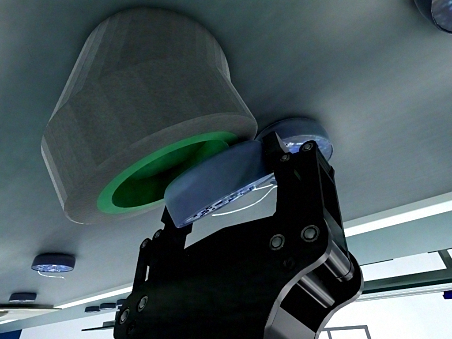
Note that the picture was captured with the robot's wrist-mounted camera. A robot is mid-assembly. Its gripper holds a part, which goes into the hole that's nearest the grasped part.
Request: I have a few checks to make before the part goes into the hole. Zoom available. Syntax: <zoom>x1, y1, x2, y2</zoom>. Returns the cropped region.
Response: <zoom>70, 40, 340, 310</zoom>
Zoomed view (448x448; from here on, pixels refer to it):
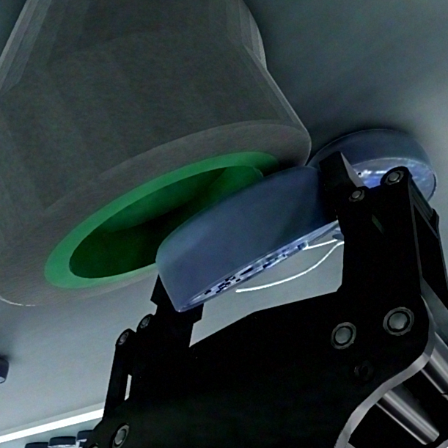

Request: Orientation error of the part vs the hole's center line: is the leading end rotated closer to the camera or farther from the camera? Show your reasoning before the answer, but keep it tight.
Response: If it were straight, the part would be seen about 75° from end-on
It's seen about 78° from end-on
Its back end leans 78 - 75 = 3° farther from the camera, so its leading end points closer to the camera
Final answer: Closer

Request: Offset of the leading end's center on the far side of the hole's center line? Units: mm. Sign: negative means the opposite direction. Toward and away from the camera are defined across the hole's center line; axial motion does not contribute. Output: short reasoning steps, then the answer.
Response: Leading end at [237, 212], hole at [175, 226]
Gap along the axis ≈ 4.8 mm
Pushed straight in, it lands at [230, 201]
Its miss has a component of 4.1 px farther from the camera
Scale that way ≈ 0.88 px/mm
Offset = 4.1 / 0.88 = 4.7 mm
Final answer: 4.7

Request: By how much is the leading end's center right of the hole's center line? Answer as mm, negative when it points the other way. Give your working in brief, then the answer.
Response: Leading end at [237, 212], hole at [175, 226]
Gap along the axis ≈ 4.8 mm
Pushed straight in, it lands at [230, 201]
Its miss has a component of 61.2 px right
Scale that way ≈ 2.97 px/mm
Offset = 61.2 / 2.97 = 20.6 mm
Final answer: 20.6
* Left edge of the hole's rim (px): [80, 277]
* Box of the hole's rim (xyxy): [68, 166, 263, 278]
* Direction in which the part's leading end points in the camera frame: [-0.48, -0.86, 0.18]
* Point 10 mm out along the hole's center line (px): [188, 252]
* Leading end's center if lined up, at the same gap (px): [181, 239]
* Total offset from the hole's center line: 21.1 mm
